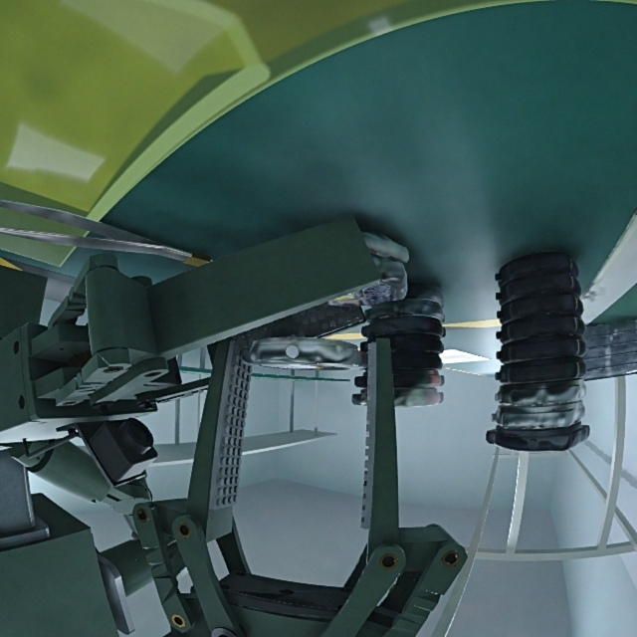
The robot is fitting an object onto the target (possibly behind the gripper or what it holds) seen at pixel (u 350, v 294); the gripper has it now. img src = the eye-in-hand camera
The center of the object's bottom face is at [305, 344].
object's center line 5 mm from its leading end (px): [304, 356]
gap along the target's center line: 20.4 mm
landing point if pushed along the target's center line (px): [306, 296]
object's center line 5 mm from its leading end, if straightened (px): [305, 356]
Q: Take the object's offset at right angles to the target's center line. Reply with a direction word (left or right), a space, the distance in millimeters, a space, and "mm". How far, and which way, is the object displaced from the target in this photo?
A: left 17.9 mm
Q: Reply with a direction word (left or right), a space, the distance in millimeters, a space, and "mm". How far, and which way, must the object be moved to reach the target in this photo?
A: right 17.9 mm
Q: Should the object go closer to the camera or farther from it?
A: Closer
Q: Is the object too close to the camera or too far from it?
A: Too far
